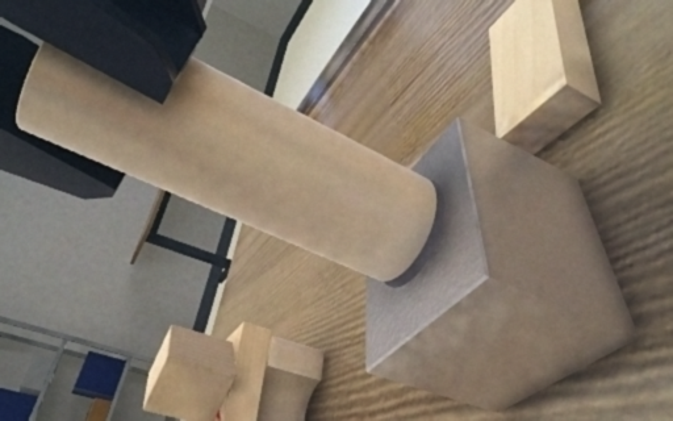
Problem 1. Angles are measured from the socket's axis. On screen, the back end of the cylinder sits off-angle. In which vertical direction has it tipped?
Up
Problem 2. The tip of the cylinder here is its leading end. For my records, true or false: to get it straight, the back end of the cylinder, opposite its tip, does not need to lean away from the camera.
False
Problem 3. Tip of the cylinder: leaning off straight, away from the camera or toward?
Away
